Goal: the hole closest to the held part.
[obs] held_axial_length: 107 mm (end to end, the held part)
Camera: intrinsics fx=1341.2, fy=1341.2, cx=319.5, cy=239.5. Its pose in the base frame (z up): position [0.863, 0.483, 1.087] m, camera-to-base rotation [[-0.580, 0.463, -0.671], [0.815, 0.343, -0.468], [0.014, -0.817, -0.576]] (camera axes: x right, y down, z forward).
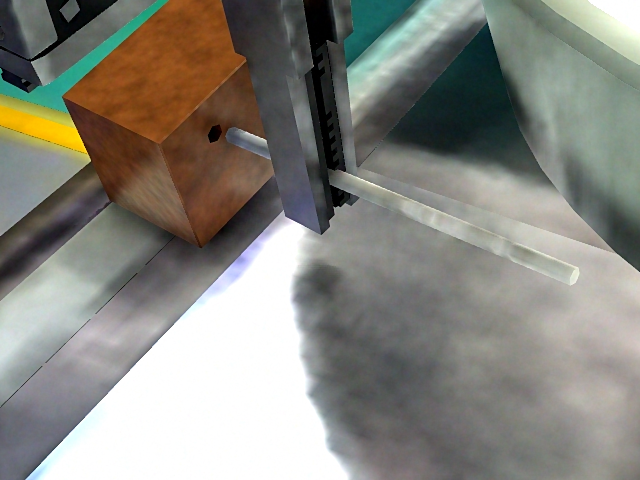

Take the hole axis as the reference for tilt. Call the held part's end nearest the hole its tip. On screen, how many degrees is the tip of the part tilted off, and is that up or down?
2°, down
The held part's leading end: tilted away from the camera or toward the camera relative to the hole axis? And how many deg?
away, 2°
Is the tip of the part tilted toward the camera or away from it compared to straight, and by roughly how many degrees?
Away from the camera, 2°
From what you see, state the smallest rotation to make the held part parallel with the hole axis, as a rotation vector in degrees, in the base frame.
[-3, 0, 1]
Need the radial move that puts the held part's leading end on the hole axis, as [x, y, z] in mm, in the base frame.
[5.8, -0.5, 2.7]
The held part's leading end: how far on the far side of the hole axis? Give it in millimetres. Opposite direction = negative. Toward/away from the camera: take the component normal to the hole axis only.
6.2
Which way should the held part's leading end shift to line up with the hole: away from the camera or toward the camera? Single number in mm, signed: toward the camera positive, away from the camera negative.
6.2
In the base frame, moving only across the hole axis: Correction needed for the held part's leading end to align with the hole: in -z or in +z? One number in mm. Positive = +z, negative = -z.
2.7
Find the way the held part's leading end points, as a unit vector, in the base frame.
[-0.09, -0.99, -0.05]
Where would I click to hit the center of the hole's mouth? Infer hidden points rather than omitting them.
[214, 133]
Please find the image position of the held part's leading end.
[230, 134]
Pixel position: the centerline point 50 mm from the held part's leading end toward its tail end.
[375, 194]
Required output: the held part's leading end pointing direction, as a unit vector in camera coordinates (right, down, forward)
[-0.76, -0.34, 0.56]
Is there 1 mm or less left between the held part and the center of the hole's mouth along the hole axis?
yes
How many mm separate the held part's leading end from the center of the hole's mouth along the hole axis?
0.3 mm
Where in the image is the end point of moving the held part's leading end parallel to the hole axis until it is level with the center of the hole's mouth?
[230, 134]
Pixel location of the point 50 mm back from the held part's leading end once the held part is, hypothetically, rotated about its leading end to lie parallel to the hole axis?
[377, 202]
